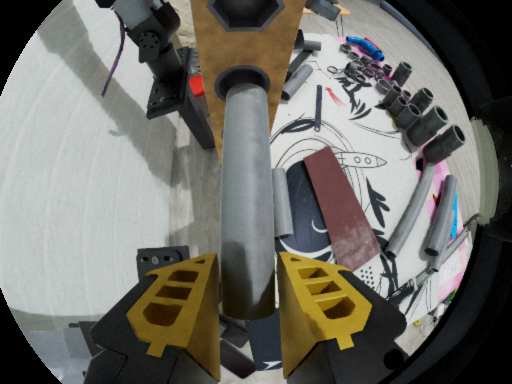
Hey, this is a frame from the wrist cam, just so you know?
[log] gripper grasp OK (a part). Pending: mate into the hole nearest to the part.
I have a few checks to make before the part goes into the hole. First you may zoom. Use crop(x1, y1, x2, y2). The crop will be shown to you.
crop(130, 30, 380, 280)
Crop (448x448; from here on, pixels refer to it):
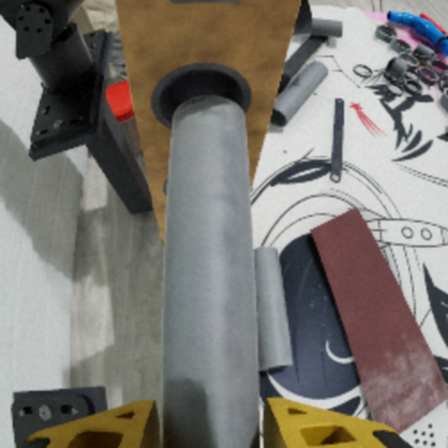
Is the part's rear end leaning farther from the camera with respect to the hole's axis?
Yes
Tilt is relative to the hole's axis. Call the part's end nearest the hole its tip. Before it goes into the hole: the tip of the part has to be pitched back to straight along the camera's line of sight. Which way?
Away from the lens
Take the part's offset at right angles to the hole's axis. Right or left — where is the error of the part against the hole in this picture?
Right
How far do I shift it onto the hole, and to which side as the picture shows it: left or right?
1.9 mm to the left
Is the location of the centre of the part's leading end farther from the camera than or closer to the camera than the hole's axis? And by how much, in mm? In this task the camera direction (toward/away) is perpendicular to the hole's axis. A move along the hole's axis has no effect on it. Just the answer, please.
5.5 mm farther
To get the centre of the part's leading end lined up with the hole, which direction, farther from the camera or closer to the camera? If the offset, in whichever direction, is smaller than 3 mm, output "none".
Closer
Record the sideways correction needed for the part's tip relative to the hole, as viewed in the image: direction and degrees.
Left, 5°
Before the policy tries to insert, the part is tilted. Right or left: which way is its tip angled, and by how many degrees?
Right, 5 degrees
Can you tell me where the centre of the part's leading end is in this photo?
[209, 120]
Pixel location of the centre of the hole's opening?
[201, 102]
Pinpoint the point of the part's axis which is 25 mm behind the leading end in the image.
[208, 174]
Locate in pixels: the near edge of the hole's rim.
[197, 69]
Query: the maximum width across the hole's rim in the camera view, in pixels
85
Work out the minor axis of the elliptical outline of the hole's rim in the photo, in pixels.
60
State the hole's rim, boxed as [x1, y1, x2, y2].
[158, 69, 243, 130]
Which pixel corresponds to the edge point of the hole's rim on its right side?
[243, 97]
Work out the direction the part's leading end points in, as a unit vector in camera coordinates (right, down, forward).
[-0.02, -0.97, 0.25]
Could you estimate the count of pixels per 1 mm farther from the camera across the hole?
2.0
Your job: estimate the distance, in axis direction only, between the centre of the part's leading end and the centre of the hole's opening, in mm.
4.8
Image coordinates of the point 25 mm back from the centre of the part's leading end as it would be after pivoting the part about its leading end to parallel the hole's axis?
[215, 173]
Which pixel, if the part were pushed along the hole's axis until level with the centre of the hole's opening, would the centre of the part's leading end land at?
[208, 111]
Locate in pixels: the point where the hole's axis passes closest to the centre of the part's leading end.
[202, 110]
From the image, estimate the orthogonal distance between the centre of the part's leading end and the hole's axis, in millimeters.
5.8
